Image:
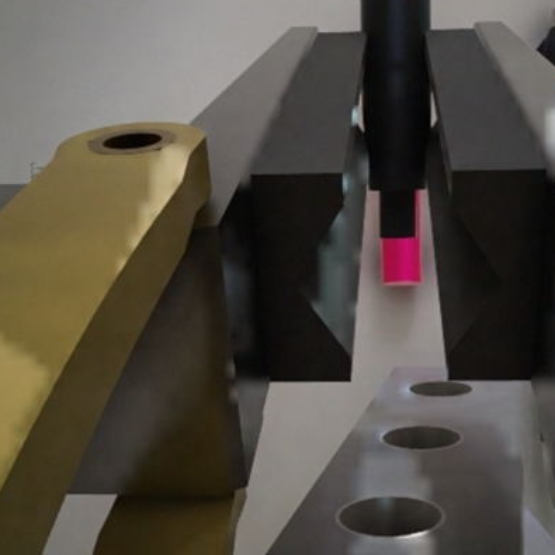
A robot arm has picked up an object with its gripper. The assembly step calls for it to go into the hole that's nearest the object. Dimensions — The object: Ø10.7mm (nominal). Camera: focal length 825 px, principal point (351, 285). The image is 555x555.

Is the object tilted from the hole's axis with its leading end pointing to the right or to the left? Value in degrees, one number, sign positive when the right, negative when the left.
-0.8

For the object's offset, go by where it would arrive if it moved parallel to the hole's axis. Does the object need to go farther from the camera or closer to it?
Closer to the camera, by 5.8 mm.

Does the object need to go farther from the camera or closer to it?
Closer to the camera, by 5.8 mm.
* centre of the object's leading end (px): (397, 237)
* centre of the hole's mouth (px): (421, 437)
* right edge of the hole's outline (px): (460, 436)
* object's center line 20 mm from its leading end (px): (396, 109)
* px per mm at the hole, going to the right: 6.4
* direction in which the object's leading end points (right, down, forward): [0.02, 0.99, 0.15]
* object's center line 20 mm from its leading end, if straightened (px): (394, 109)
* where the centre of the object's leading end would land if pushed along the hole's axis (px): (402, 426)
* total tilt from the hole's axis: 1.9°
